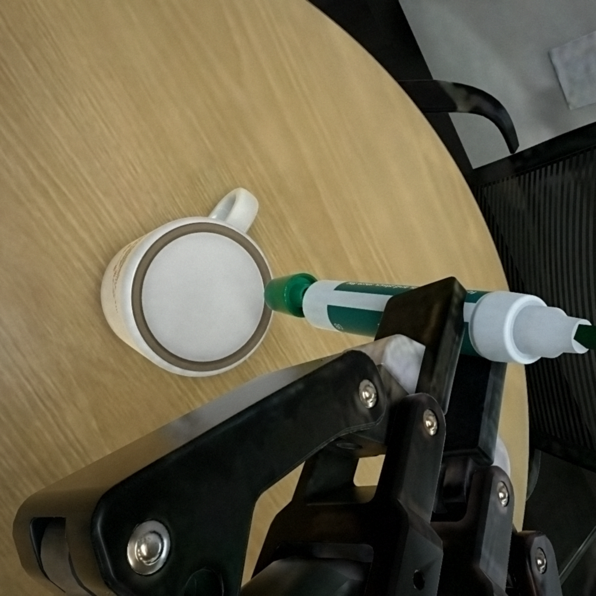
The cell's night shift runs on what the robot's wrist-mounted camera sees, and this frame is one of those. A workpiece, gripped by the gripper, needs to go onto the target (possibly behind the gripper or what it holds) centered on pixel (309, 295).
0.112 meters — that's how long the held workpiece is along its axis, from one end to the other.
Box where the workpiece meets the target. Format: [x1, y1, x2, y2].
[260, 220, 400, 360]
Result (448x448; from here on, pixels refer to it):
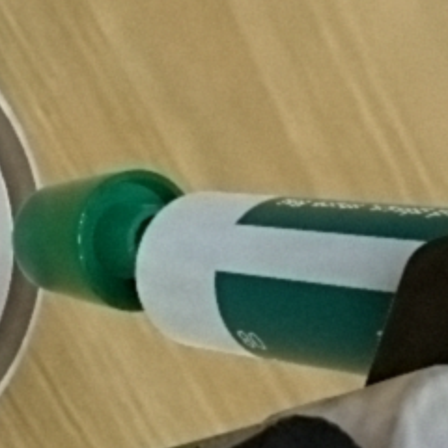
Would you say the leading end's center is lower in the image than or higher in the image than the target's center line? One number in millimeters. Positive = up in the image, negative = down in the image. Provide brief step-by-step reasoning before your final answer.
Leading end at (201, 268), target at (159, 241)
Gap along the axis ≈ 21.2 mm
Pushed straight on, it lands at (113, 263)
Its miss has a component of 24.0 px down in the image
Scale that way ≈ 7.79 px/mm
Offset = 24.0 / 7.79 = 3.1 mm
Answer: -3.1
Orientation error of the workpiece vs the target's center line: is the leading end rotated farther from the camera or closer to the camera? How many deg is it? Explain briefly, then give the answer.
If it were straight, the workpiece would be seen about 32° from end-on
It's seen about 31° from end-on
Its rear end leans 32 - 31 = 1° closer to the camera, so its leading end points farther from the camera
Answer: farther, 1°
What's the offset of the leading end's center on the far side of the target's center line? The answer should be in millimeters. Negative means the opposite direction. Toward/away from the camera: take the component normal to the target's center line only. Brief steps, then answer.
Leading end at (201, 268), target at (159, 241)
Gap along the axis ≈ 21.2 mm
Pushed straight on, it lands at (113, 263)
Its miss has a component of 44.6 px closer to the camera
Scale that way ≈ 6.8 px/mm
Offset = 44.6 / 6.8 = 6.6 mm
Answer: -6.6
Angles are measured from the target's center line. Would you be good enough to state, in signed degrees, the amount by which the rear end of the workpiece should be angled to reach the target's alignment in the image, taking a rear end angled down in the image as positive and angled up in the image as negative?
-2°
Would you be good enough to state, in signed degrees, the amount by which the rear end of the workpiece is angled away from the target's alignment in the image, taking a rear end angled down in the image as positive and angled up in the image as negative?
+2°
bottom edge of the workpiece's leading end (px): (196, 346)
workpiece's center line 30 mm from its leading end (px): (351, 287)
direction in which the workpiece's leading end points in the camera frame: [-0.47, -0.05, 0.88]
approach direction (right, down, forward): [-0.49, -0.02, 0.87]
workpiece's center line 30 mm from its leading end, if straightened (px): (355, 278)
